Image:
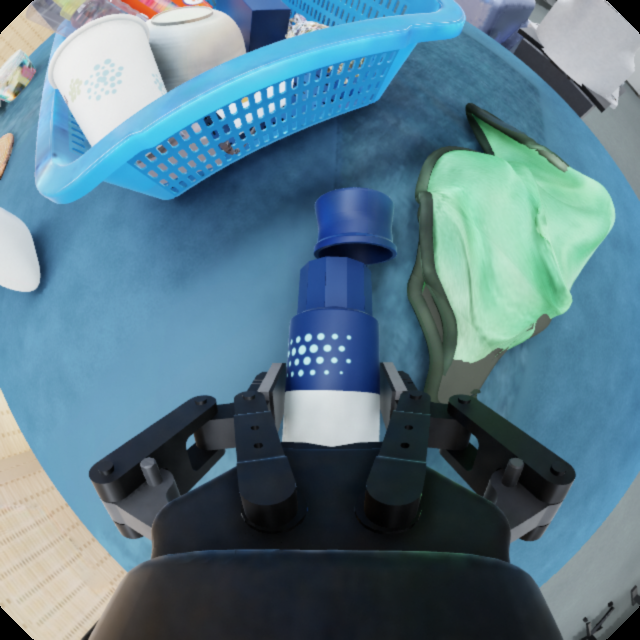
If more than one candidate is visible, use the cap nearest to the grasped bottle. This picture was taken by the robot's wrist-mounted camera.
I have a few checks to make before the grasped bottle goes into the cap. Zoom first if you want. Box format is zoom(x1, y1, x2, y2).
zoom(210, 190, 490, 470)
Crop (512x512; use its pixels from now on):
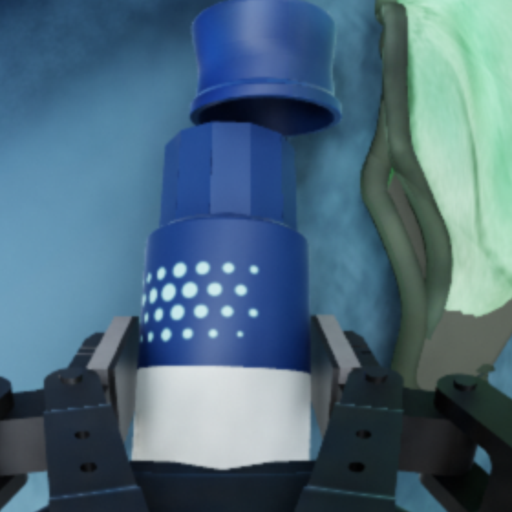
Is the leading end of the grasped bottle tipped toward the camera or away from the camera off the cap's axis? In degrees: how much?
away, 15°
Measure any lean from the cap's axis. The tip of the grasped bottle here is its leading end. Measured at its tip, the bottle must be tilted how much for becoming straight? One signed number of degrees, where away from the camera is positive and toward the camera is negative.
-15°
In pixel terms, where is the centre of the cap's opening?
[265, 119]
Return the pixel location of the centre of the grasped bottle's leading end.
[229, 154]
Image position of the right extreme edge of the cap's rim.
[334, 120]
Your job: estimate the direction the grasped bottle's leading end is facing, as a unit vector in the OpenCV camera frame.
[0.04, -0.94, 0.33]
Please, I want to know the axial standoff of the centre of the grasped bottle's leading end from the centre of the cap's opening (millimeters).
10.1 mm
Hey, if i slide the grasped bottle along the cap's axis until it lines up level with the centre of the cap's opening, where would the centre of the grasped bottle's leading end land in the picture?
[229, 124]
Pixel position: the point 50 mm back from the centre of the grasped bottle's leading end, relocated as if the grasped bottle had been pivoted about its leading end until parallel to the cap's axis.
[227, 311]
